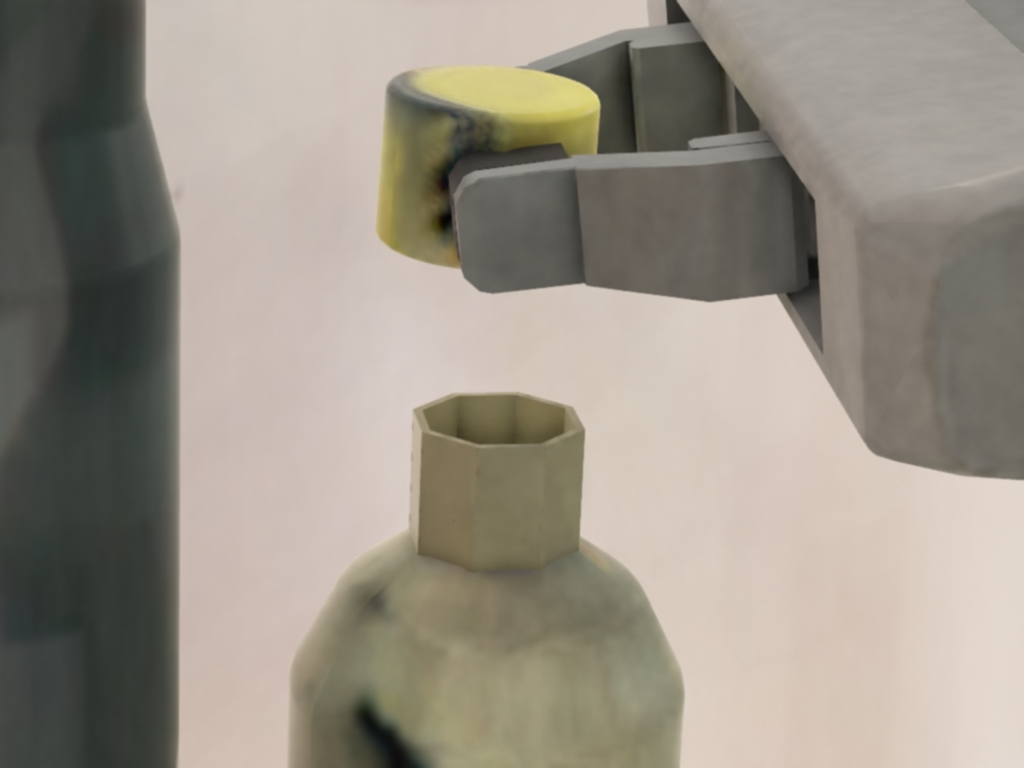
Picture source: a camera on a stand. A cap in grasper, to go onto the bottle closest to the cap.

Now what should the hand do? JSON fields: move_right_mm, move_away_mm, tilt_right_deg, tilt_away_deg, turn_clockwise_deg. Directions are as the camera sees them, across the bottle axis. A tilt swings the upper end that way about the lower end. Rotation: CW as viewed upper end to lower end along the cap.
{"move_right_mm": 3.7, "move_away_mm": 0.7, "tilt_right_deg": -2, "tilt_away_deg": 0, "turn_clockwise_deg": 0}
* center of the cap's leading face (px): [481, 242]
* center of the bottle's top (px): [498, 419]
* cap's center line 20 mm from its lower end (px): [490, 119]
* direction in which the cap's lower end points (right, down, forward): [-0.07, 0.94, 0.33]
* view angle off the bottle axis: 70°
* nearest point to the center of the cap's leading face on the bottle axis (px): [505, 241]
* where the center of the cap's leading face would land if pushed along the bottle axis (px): [475, 419]
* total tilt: 2°
